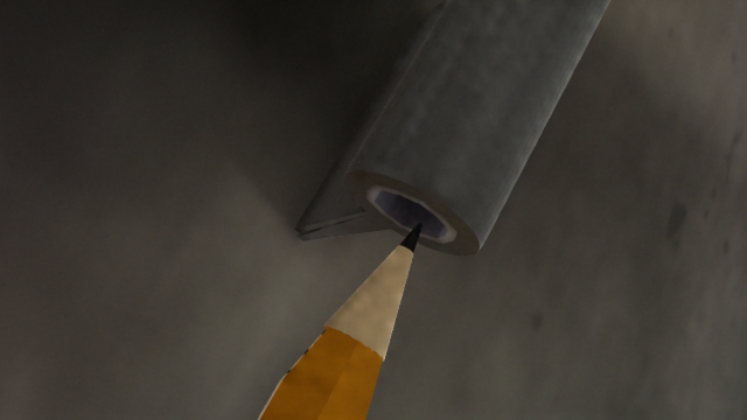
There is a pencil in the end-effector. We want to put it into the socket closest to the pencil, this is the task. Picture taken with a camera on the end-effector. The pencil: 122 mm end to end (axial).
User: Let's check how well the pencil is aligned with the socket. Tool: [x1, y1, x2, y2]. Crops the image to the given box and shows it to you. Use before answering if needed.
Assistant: [270, 90, 570, 390]
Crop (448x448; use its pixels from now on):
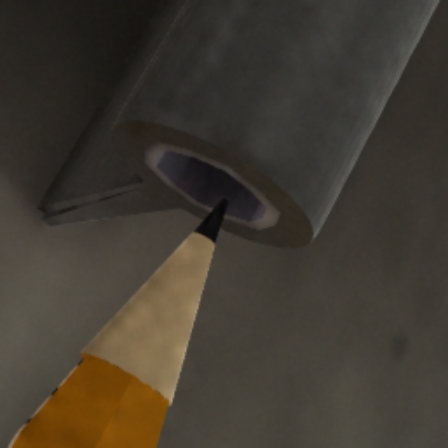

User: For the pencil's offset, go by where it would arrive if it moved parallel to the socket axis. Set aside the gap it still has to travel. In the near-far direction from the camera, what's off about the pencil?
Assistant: It's too near the camera.

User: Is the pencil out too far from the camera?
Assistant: No

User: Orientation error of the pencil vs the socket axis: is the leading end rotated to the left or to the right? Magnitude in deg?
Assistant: 0 degrees

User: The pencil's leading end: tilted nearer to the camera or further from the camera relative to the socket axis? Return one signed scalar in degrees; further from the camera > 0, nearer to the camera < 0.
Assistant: 0

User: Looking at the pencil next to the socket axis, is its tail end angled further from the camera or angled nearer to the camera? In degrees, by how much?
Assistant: 0 degrees

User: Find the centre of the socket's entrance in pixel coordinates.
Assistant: (210, 186)

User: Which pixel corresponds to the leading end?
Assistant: (225, 200)

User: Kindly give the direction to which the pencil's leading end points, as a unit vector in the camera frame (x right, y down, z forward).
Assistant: [0.48, -0.83, 0.29]

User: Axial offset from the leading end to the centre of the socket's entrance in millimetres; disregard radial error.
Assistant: 1.0 mm

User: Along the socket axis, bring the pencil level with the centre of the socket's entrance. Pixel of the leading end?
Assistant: (233, 185)
